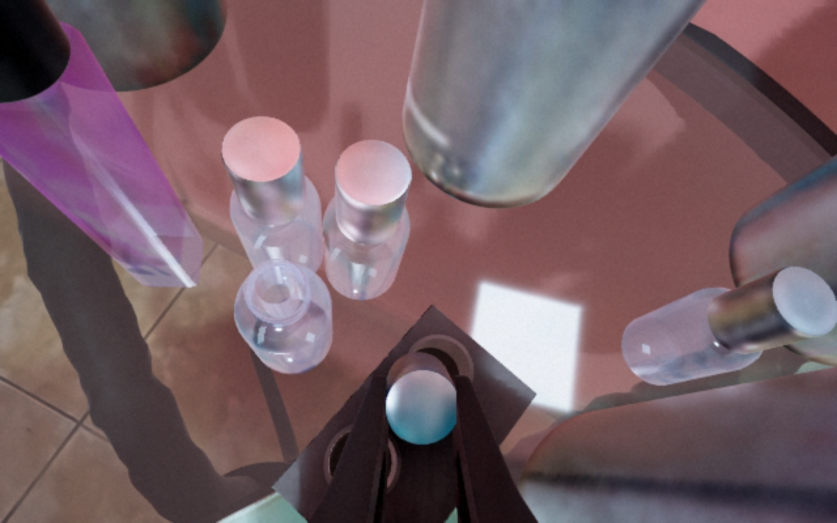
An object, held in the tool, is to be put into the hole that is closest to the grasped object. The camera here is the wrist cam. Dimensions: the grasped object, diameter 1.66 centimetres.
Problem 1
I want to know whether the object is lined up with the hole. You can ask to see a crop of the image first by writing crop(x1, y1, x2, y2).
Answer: crop(290, 300, 500, 510)
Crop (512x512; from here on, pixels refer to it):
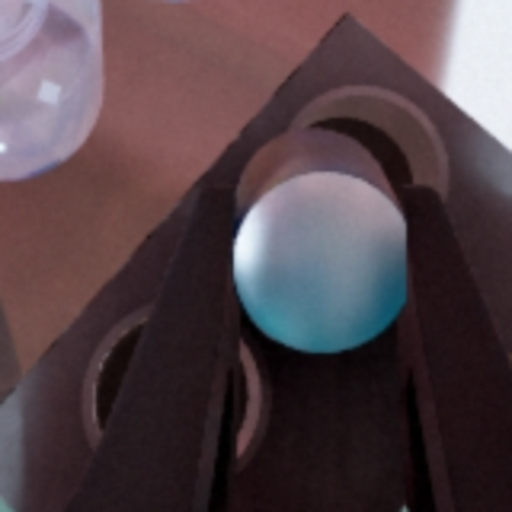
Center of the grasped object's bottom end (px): [312, 205]
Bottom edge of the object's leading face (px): [311, 283]
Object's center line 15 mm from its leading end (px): [320, 242]
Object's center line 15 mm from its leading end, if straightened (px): [335, 185]

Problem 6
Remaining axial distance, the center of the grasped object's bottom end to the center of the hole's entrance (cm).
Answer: Hard to tell when looking along the axis: probably 0.00 to 0.70 cm. A look from the side would settle it.

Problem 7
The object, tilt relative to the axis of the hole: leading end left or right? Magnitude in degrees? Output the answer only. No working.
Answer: 5 degrees right

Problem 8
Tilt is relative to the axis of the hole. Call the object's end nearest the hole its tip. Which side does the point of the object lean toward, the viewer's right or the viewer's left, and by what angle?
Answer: The viewer's right, 5°

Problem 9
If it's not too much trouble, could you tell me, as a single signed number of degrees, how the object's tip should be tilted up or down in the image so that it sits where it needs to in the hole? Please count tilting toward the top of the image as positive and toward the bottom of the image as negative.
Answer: -20°

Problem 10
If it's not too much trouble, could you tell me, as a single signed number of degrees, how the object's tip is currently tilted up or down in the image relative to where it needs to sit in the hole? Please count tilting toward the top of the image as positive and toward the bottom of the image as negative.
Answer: +20°
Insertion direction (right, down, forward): [-0.15, 0.35, 0.93]

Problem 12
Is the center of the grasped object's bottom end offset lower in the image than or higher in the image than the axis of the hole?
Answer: Lower

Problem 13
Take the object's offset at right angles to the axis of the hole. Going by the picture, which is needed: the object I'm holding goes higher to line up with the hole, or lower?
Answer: higher
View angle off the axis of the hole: 14 degrees
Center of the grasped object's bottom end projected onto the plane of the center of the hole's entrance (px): [307, 210]
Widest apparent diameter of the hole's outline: 157 px
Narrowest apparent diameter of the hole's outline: 150 px
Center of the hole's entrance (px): [364, 171]
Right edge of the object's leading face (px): [390, 208]
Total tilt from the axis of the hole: 21 degrees
